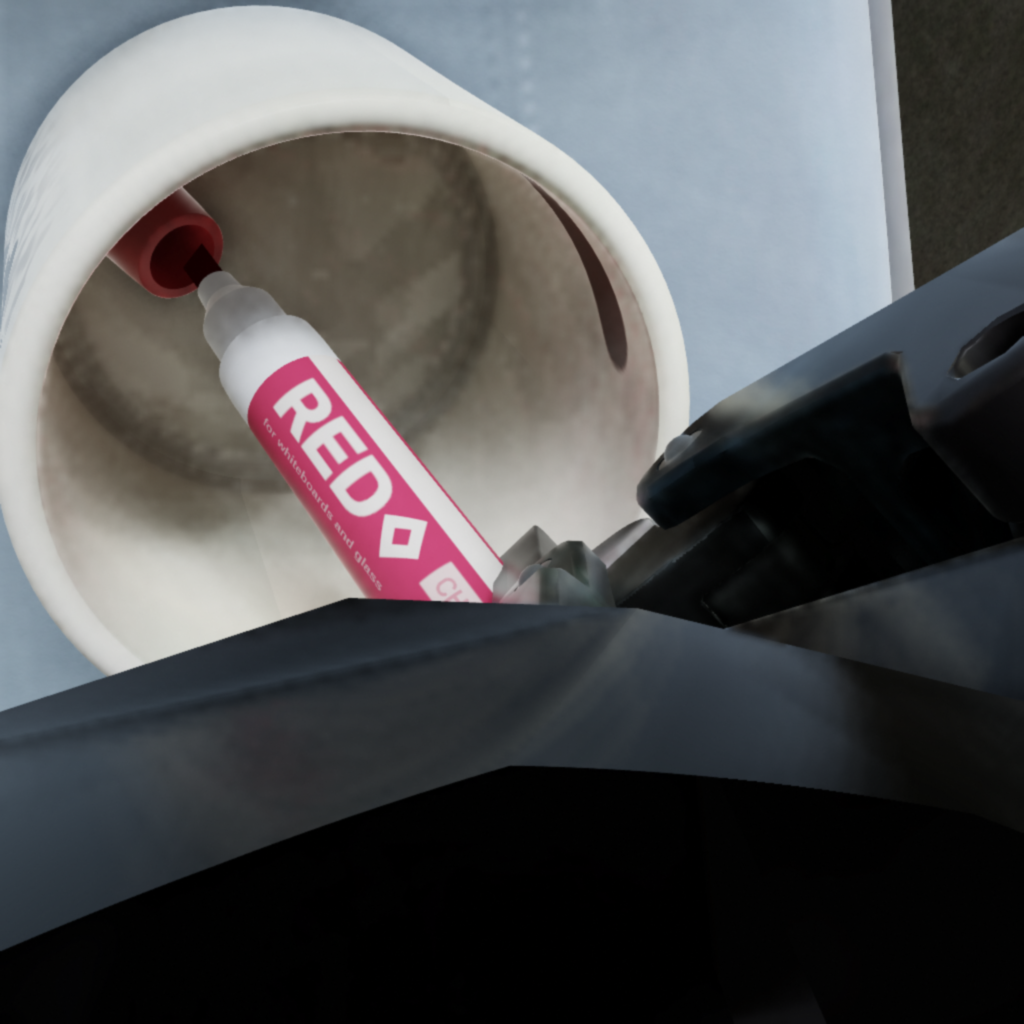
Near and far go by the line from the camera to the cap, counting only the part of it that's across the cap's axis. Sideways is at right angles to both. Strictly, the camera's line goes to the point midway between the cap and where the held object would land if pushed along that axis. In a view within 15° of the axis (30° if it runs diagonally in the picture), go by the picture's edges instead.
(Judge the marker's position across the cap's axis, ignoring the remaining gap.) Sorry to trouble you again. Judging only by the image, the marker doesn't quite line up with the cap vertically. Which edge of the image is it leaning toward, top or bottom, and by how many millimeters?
Top, 1.8 mm
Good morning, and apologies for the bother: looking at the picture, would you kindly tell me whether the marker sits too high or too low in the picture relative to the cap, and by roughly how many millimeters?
Too high, by 1.8 mm
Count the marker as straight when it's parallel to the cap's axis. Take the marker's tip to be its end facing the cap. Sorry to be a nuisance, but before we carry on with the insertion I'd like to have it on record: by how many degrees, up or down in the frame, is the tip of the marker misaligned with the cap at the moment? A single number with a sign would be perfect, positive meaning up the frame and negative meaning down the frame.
+7.5°
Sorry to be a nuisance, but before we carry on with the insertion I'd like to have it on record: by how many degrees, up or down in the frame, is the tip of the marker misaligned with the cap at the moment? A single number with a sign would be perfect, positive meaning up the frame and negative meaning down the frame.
+7.5°
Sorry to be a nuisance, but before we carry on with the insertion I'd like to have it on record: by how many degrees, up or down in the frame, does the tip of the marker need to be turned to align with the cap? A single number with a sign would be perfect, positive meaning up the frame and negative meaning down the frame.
-7.5°
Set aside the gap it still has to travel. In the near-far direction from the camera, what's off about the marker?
It's too near the camera.
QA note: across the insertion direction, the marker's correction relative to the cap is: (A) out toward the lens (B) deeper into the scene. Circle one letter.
B
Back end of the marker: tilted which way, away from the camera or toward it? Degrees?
Toward the camera, 1.9°
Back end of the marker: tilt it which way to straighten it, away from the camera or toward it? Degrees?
Away from the camera, 1.9°
